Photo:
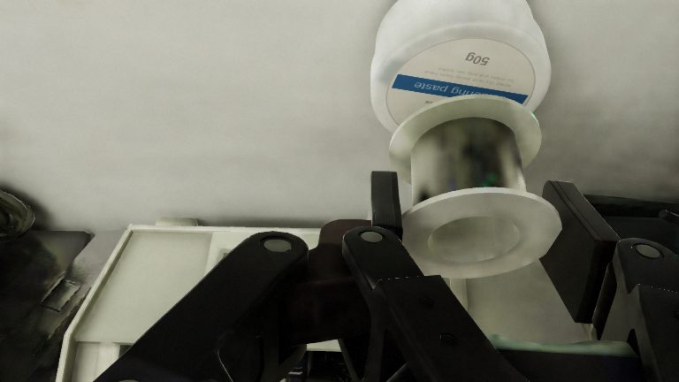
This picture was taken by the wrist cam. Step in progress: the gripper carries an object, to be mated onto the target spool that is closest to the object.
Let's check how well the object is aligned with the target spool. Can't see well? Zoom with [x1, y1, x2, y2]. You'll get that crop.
[290, 10, 630, 350]
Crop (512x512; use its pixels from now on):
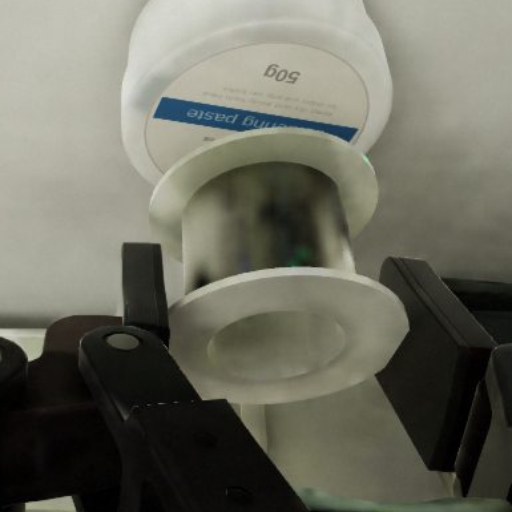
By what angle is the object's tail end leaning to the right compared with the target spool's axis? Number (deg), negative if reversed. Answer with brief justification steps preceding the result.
Leading end at (260, 206)
30 mm back along its center line: (273, 336)
If it were straight, that would be at (274, 334)
The difference has a component of 1.2 px to the left
At about 5.82 px/mm, that's 1.2 / 5.82 = 0.2 mm
Its tail end leans asin(0.2 / 30) = 0° that way
Final answer: 0
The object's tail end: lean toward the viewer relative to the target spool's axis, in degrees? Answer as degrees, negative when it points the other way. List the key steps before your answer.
If it were straight, the object would be seen about 49° from end-on
It's seen about 50° from end-on
Its tail end leans 50 - 49 = 1° away from the viewer, so its leading end points toward the viewer
Final answer: -1
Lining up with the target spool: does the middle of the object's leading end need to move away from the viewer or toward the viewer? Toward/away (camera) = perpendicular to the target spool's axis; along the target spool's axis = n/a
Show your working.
Leading end at (260, 206), target spool at (253, 127)
Gap along the axis ≈ 30.2 mm
Pushed straight on, it lands at (248, 101)
Its miss has a component of 26.0 px toward the viewer
Scale that way ≈ 3.35 px/mm
Offset = 26.0 / 3.35 = 7.8 mm
Final answer: away
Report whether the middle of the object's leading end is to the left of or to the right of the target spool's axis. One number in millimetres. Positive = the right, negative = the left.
-0.6
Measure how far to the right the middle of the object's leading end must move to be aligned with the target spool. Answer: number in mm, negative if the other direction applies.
0.6
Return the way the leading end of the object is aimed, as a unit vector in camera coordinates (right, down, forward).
[0.04, -0.81, 0.59]
